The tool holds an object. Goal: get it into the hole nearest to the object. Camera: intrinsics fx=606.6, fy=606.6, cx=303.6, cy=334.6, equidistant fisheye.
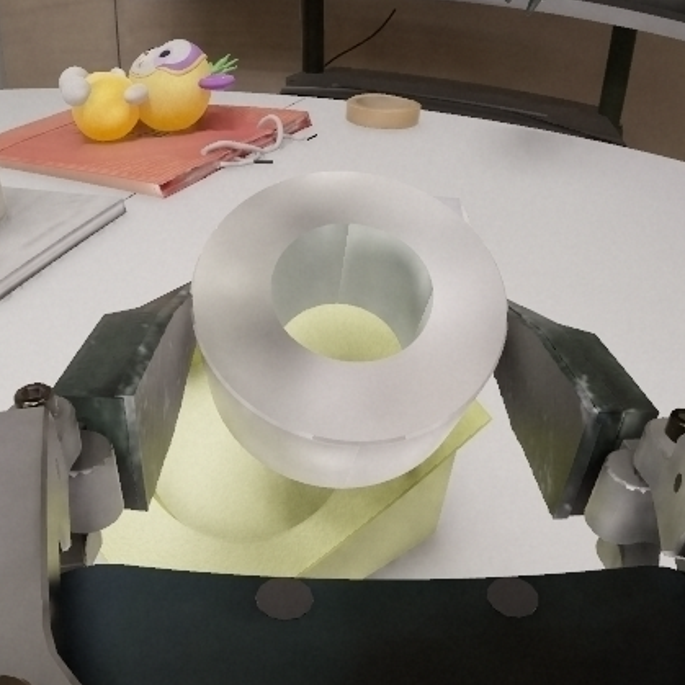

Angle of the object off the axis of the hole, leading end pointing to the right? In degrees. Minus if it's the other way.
0
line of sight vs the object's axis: 26°
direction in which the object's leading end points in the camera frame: [-0.03, 0.47, 0.88]
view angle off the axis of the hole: 15°
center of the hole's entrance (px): [240, 429]
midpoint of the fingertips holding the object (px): [344, 295]
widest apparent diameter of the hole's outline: 219 px
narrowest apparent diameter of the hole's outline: 211 px
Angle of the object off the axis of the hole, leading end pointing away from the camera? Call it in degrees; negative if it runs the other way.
-4
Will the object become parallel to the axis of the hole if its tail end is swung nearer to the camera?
yes
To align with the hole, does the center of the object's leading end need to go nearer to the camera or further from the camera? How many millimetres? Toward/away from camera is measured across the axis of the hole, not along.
nearer, 8.8 mm
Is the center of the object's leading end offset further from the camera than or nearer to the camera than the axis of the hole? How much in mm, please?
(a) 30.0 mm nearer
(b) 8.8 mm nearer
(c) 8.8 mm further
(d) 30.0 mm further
c
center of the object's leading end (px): [338, 360]
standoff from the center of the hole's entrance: 34.2 mm
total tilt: 4°
